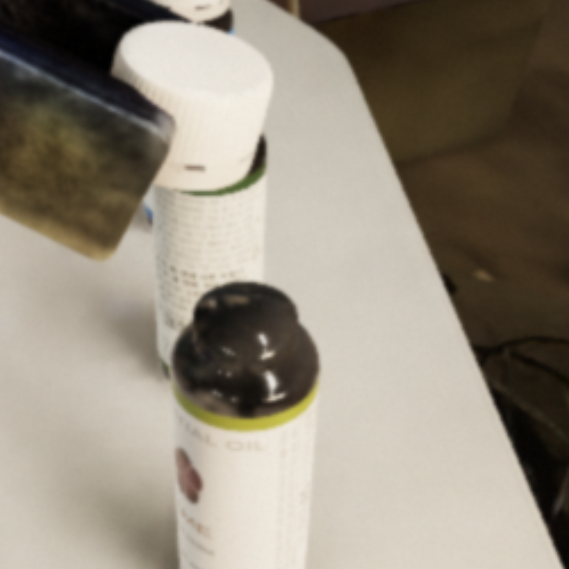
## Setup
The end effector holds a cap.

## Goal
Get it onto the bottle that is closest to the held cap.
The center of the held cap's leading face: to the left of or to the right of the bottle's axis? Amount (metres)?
Left, 0.0101 m
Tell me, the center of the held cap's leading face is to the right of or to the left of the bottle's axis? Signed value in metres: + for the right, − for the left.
-0.0101
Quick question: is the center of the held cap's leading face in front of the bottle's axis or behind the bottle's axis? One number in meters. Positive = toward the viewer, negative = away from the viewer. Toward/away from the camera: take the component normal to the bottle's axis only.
+0.0008
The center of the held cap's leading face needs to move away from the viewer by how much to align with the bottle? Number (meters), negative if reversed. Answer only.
+0.0008
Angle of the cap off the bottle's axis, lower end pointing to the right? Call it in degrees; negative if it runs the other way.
-12.4
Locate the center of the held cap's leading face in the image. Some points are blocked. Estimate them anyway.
(175, 145)
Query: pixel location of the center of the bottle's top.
(245, 314)
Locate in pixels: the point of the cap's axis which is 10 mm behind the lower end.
(190, 82)
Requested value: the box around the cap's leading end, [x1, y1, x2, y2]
[98, 103, 251, 192]
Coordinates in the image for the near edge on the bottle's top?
(247, 350)
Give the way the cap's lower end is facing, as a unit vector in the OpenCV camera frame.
[-0.28, 0.78, 0.56]
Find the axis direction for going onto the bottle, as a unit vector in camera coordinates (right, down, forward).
[-0.07, 0.80, 0.60]
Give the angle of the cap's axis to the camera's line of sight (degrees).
58.1 degrees
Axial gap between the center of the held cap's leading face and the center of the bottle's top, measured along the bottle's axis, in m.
0.0306 m
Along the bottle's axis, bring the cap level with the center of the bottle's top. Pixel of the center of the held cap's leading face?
(179, 317)
